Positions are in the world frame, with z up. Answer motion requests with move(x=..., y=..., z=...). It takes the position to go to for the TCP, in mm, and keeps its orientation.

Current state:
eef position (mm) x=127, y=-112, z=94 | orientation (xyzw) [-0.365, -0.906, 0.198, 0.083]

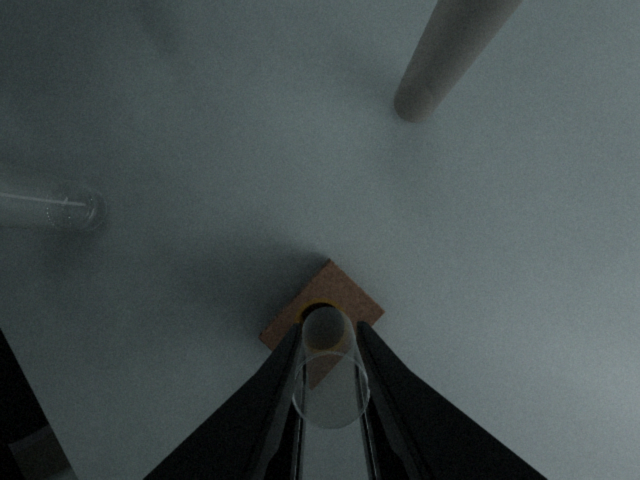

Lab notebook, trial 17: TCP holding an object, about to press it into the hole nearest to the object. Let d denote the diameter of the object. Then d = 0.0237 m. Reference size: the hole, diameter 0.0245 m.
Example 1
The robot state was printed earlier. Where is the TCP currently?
x=127, y=-112, z=94
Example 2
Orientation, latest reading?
[-0.365, -0.906, 0.198, 0.083]
